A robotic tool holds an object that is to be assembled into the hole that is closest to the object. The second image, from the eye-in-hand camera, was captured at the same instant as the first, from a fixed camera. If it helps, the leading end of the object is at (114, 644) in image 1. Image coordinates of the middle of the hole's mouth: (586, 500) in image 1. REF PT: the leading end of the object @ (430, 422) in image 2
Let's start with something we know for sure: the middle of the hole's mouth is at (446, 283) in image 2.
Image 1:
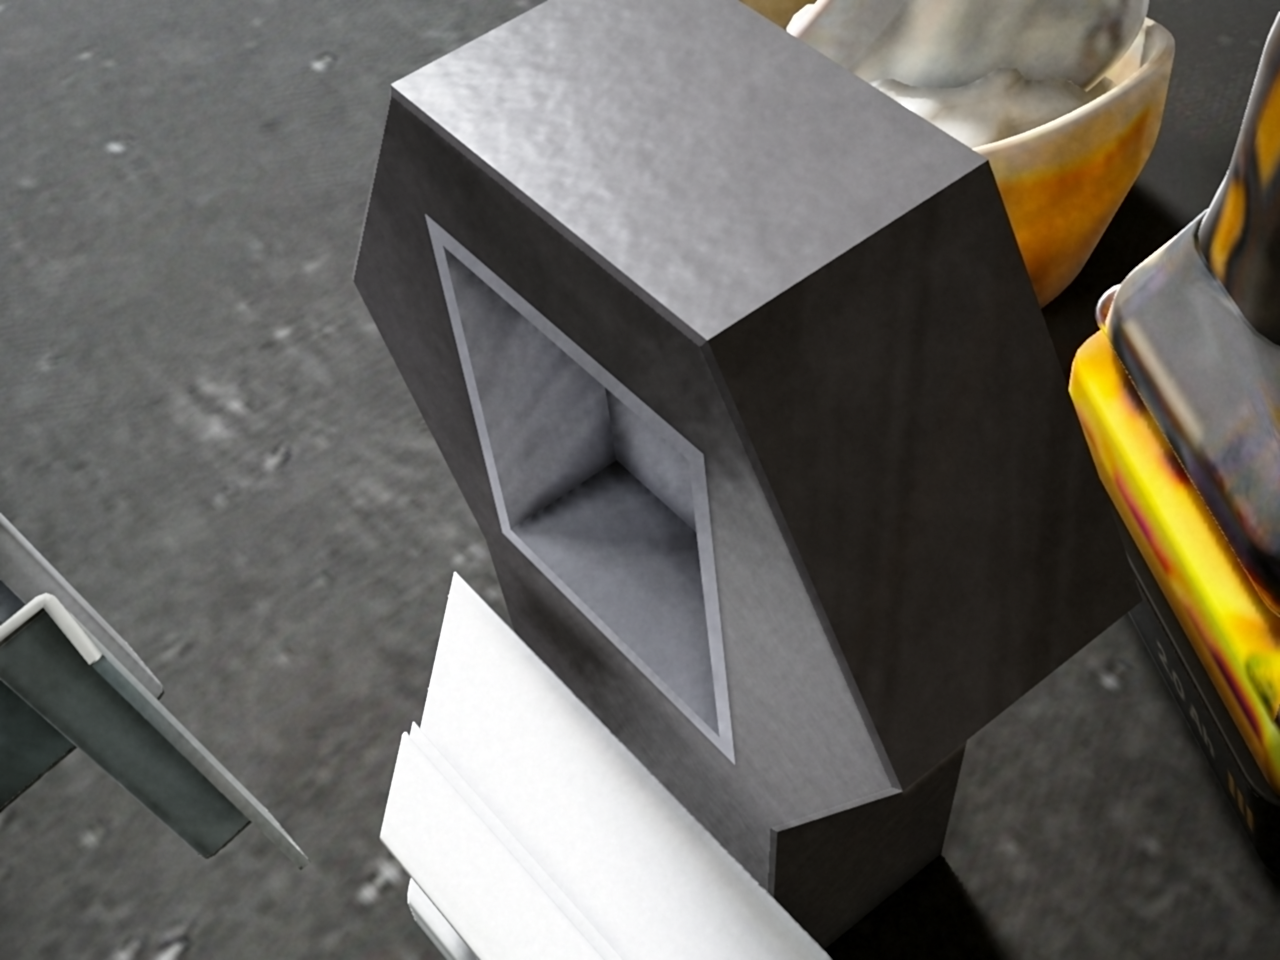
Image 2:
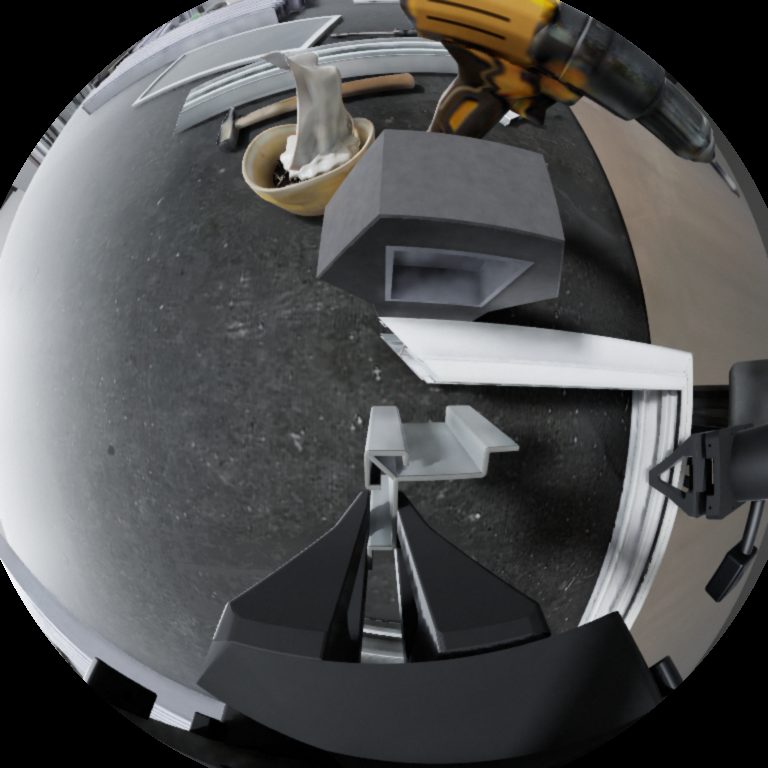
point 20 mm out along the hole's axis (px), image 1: (467, 578)
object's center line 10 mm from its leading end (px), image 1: (47, 699)
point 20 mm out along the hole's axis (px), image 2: (446, 323)
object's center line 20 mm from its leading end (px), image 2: (428, 469)
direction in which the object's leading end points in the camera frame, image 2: [0.00, -0.99, -0.16]
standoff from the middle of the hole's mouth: 62.9 mm
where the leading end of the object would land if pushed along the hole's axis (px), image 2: (433, 267)
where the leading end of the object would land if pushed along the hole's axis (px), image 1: (531, 382)
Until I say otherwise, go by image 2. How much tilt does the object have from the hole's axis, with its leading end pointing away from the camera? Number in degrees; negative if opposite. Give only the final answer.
-10
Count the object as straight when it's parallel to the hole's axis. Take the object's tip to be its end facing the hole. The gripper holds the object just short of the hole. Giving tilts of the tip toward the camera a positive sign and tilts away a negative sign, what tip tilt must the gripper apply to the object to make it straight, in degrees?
-10°
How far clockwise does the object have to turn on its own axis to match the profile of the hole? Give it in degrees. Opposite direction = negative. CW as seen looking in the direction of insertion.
-1
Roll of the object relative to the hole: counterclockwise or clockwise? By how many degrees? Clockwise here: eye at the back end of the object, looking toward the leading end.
1° clockwise
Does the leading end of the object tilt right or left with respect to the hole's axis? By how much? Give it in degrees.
0°
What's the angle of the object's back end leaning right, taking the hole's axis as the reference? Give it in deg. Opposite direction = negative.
0
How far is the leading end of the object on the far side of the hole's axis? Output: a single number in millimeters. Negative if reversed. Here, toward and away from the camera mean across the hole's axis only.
-18.0
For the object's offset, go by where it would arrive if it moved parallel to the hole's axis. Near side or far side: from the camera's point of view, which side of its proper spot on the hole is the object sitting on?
Near side
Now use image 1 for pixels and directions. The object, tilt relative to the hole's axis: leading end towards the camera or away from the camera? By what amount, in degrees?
6° towards
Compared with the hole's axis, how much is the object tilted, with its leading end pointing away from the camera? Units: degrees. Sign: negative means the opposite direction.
-6
